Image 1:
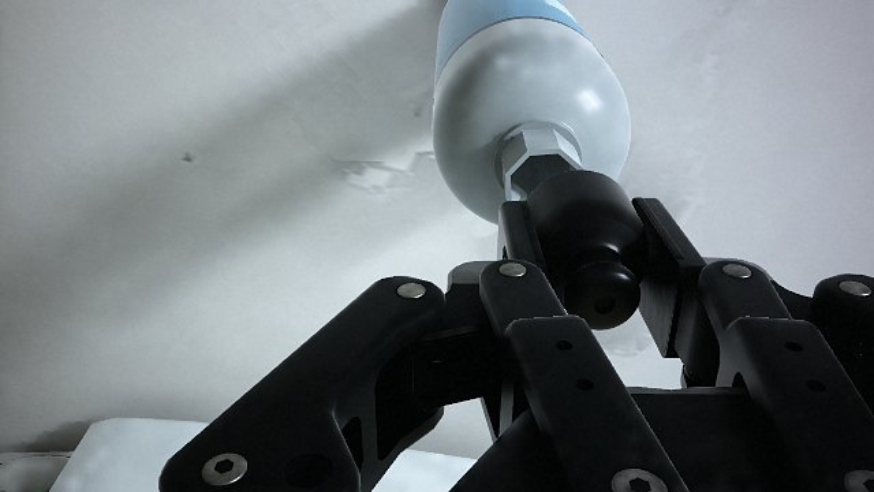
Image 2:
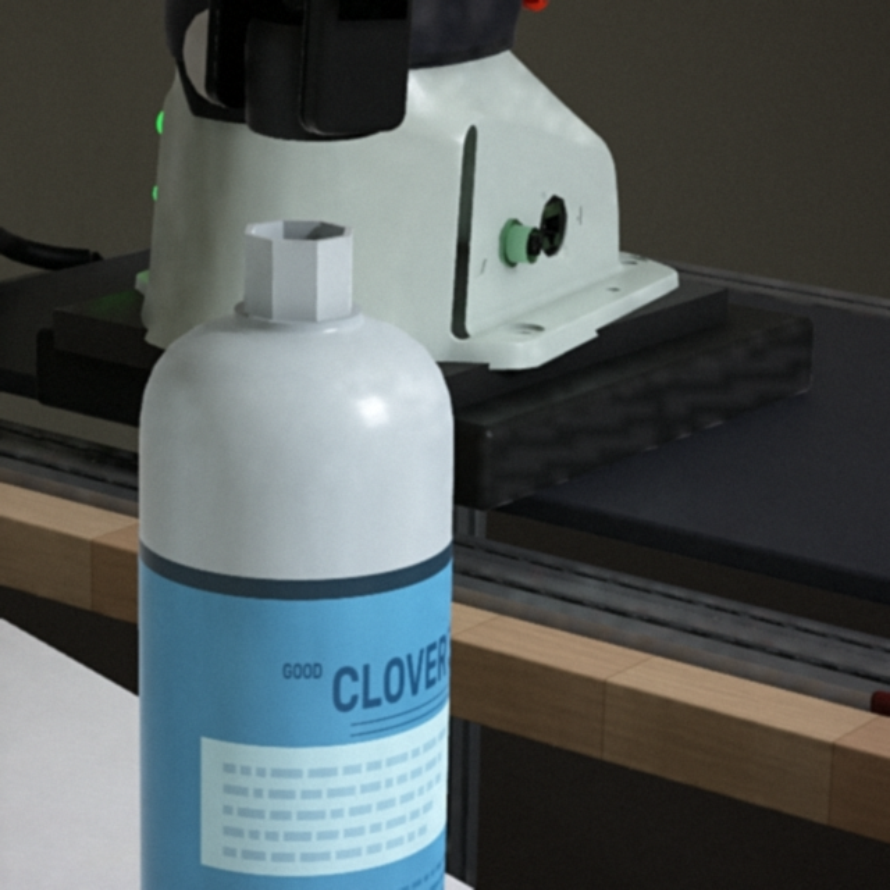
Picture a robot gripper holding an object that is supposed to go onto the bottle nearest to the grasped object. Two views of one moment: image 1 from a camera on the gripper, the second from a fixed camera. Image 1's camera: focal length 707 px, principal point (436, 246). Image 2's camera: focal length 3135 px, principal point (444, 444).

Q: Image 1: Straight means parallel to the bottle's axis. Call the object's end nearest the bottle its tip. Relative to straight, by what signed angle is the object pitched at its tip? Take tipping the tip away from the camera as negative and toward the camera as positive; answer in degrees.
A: +1.7°
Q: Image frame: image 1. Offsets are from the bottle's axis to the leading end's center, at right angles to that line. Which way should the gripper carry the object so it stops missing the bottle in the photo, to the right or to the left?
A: It should carry it to the left.
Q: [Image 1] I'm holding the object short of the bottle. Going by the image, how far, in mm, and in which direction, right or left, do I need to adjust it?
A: 4.7 mm, left
